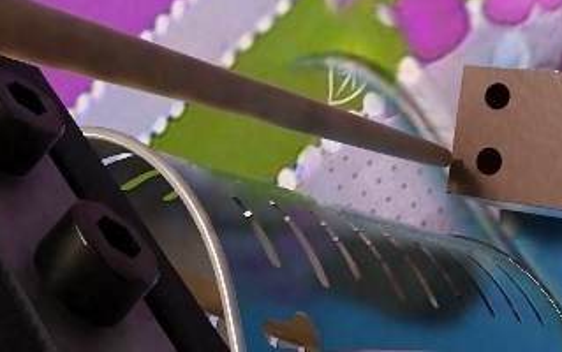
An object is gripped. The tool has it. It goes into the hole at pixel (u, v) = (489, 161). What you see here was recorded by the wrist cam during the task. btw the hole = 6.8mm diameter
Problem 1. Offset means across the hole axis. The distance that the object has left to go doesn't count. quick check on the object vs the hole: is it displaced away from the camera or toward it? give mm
away from the camera, 9.4 mm
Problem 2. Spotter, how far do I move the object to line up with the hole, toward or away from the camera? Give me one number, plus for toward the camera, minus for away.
+9.4 mm
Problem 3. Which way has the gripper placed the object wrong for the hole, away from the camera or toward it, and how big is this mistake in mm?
Away from the camera, 9.4 mm.
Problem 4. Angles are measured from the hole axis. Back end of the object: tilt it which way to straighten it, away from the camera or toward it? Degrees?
Away from the camera, 11°
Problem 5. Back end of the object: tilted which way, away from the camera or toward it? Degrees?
Toward the camera, 11°
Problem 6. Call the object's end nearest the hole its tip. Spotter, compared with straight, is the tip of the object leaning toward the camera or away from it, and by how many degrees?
Away from the camera, 11°
